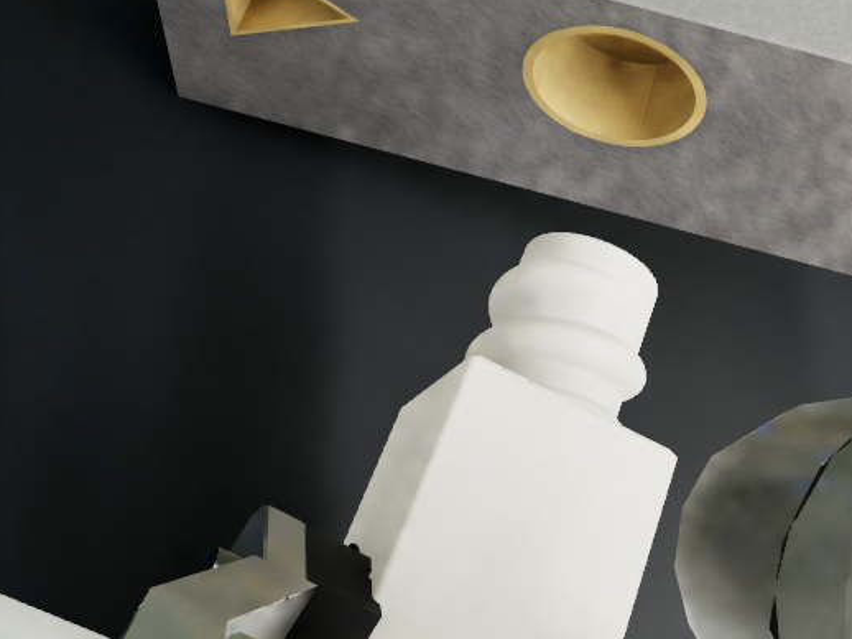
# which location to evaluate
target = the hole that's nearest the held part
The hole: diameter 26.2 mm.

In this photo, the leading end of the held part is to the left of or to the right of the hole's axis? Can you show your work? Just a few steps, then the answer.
Leading end at (592, 269), hole at (613, 89)
Gap along the axis ≈ 32.1 mm
Pushed straight in, it lands at (637, 96)
Its miss has a component of 24.9 px right
Scale that way ≈ 6.36 px/mm
Offset = 24.9 / 6.36 = 3.9 mm
Final answer: Right

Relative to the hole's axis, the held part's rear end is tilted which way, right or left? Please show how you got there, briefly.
Leading end at (592, 269)
50 mm back along its center line: (467, 610)
If it were straight, that would be at (501, 616)
The difference has a component of 34.4 px left
At about 8.14 px/mm, that's 34.4 / 8.14 = 4.2 mm
Its rear end leans asin(4.2 / 50) = 5° that way, so its leading end points right
Final answer: Left

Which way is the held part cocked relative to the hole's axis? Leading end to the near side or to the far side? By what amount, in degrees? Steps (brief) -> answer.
Leading end at (592, 269)
50 mm back along its center line: (467, 610)
If it were straight, that would be at (501, 616)
The difference has a component of 5.3 px to the far side
At about 2.17 px/mm, that's 5.3 / 2.17 = 2.4 mm
Its rear end leans asin(2.4 / 50) = 3° that way, so its leading end points to the near side
Final answer: Near side, 3°

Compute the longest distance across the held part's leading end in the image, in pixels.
139 px

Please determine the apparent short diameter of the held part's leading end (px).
62 px

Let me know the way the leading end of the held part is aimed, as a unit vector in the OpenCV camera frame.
[0.30, -0.80, 0.52]

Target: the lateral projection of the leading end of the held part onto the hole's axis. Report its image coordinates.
(566, 261)
